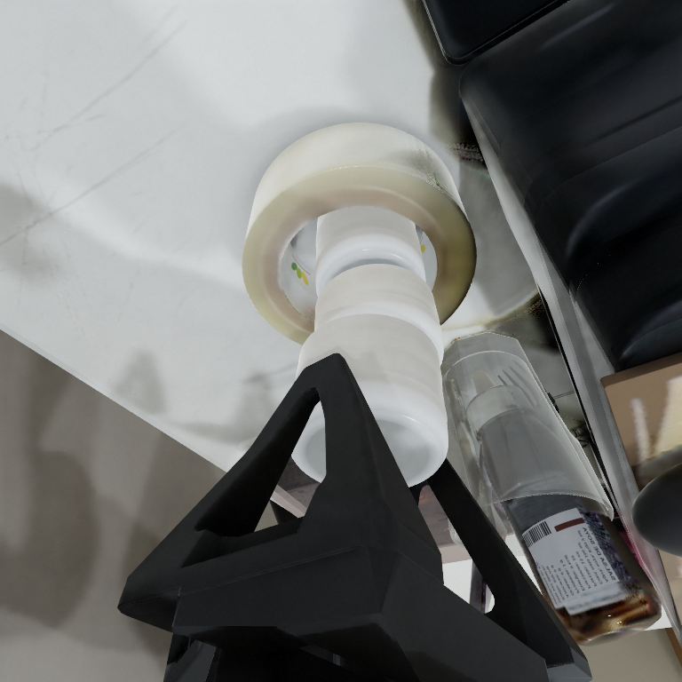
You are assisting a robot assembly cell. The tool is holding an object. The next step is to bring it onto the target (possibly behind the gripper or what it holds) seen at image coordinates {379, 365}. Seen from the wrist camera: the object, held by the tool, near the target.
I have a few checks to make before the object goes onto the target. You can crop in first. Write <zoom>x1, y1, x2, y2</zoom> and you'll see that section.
<zoom>180, 190, 480, 490</zoom>
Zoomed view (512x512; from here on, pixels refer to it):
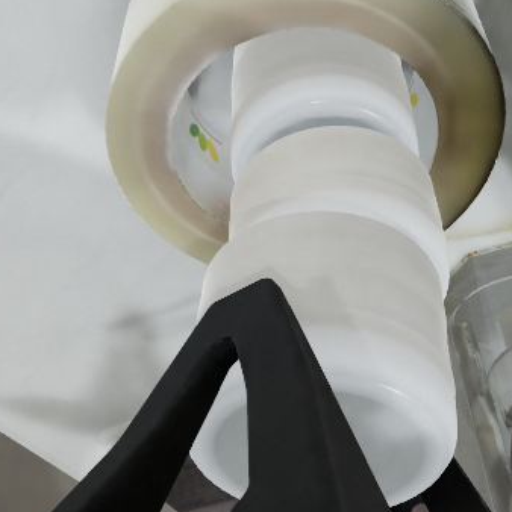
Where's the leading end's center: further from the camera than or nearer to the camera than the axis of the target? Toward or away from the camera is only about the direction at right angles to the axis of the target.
nearer
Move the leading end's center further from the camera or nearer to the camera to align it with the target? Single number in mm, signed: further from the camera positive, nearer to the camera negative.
6.8
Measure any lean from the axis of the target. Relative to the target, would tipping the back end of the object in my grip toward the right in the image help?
Yes
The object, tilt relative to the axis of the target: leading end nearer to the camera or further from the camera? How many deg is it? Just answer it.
3 deg further
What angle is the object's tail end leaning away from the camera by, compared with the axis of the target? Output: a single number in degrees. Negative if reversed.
-3
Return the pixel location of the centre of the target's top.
(340, 299)
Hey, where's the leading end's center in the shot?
(321, 302)
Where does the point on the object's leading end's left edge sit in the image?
(204, 306)
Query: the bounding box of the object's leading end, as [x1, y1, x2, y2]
[202, 211, 441, 376]
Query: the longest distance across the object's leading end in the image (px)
239
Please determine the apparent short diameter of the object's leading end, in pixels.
164
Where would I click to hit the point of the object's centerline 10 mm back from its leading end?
(320, 335)
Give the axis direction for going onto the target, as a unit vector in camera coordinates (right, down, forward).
[-0.01, -0.72, 0.70]
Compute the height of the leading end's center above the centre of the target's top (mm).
6.2
